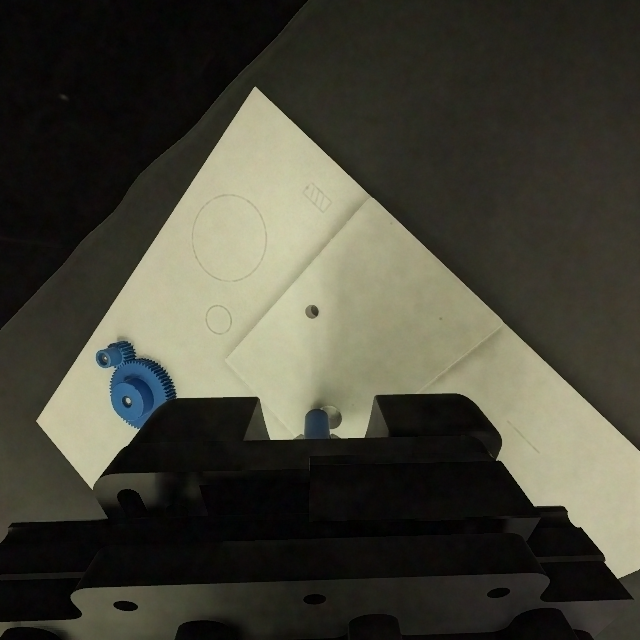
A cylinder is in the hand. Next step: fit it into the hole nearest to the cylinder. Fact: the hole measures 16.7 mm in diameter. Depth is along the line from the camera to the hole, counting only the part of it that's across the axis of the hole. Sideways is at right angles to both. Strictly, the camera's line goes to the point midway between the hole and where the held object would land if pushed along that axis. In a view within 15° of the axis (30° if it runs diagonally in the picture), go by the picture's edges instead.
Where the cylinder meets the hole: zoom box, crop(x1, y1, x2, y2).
crop(280, 370, 380, 470)
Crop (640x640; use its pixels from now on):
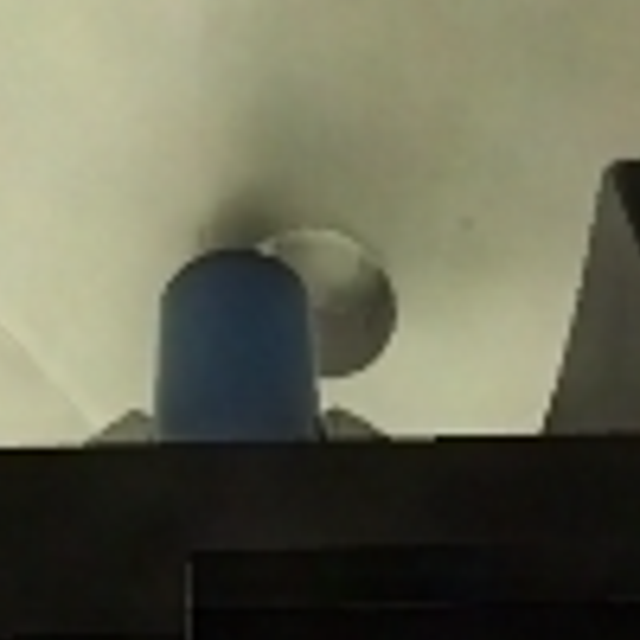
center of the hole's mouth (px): x=316, y=304
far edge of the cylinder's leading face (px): x=206, y=373
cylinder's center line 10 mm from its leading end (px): x=236, y=376
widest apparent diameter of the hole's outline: 161 px
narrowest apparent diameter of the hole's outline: 141 px
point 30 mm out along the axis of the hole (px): x=247, y=472
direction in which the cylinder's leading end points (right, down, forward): [-0.02, -0.27, 0.96]
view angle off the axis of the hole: 31°
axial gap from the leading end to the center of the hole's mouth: 3.6 mm
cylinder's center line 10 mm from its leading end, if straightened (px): x=209, y=362
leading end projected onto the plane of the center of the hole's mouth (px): x=243, y=295
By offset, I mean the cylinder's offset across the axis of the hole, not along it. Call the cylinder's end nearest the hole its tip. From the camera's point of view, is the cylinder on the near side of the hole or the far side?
The far side.
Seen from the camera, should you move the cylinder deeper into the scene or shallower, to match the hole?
Shallower
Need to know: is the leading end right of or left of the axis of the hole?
left
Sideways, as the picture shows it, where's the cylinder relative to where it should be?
Too far left
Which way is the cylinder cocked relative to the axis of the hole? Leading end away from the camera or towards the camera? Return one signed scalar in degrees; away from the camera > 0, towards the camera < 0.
-2
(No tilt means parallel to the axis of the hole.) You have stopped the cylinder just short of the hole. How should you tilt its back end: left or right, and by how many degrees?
Left, 17°
